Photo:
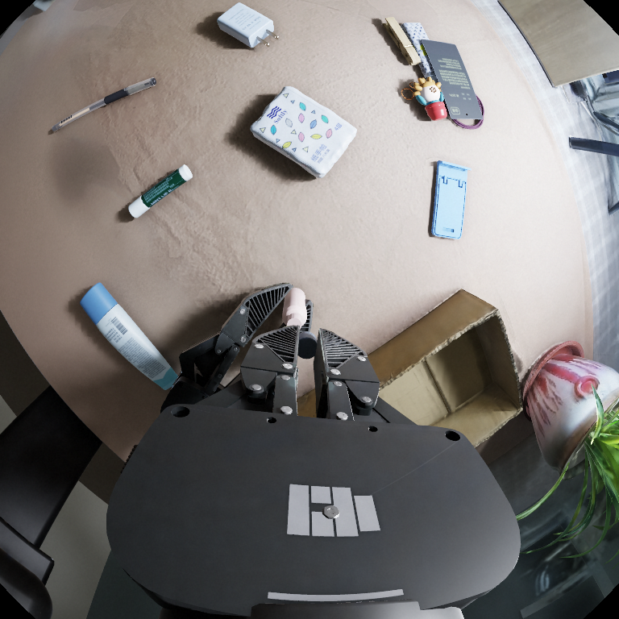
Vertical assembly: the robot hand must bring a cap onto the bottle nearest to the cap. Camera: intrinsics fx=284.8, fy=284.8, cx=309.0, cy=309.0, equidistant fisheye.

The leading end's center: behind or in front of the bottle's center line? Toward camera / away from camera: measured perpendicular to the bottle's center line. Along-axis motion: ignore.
Behind
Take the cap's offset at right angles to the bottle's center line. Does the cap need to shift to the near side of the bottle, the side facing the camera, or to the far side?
near
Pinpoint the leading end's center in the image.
[306, 341]
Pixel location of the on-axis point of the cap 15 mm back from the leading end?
[306, 348]
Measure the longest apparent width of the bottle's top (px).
15 px
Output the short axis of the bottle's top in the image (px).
13 px
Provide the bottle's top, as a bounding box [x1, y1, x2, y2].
[287, 318, 301, 331]
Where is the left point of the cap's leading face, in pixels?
[295, 341]
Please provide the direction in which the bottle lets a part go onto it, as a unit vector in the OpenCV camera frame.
[-0.04, -0.34, 0.94]
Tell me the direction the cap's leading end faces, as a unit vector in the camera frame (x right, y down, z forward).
[-0.02, -0.22, 0.98]
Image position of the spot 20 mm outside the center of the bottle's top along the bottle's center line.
[294, 335]
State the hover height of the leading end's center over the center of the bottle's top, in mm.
26 mm
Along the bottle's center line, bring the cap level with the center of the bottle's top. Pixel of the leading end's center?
[305, 326]
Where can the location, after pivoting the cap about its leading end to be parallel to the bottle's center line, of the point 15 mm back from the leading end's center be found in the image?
[307, 351]
